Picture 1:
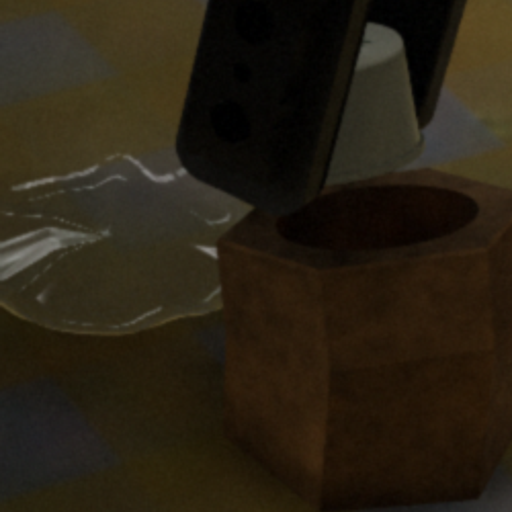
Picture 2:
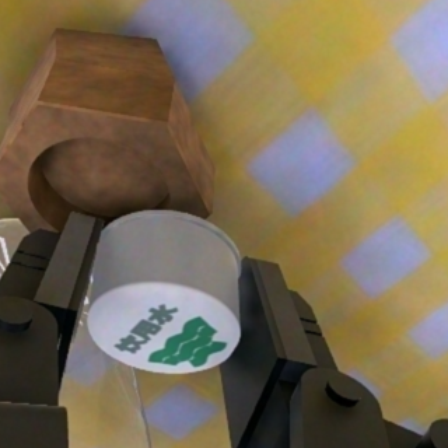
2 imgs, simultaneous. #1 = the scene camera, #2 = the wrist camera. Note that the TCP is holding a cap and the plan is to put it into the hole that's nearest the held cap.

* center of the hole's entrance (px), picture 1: [377, 216]
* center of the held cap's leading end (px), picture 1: [323, 156]
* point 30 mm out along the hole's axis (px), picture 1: [360, 34]
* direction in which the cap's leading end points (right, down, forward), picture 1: [0.09, 0.94, 0.33]
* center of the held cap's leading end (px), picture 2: [166, 263]
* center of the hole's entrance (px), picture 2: [99, 197]
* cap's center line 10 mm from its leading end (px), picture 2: [161, 300]
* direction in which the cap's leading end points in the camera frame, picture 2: [0.09, -0.77, 0.63]
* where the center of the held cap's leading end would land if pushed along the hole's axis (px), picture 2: [173, 212]
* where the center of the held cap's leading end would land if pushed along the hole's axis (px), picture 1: [332, 251]

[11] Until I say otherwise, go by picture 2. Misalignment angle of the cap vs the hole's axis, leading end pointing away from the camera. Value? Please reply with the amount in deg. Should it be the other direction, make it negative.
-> -1.1

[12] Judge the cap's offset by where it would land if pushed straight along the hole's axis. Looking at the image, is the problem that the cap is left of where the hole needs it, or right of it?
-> It's right of it.

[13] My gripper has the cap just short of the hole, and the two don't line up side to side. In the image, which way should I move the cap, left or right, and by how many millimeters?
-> Left, 17.2 mm
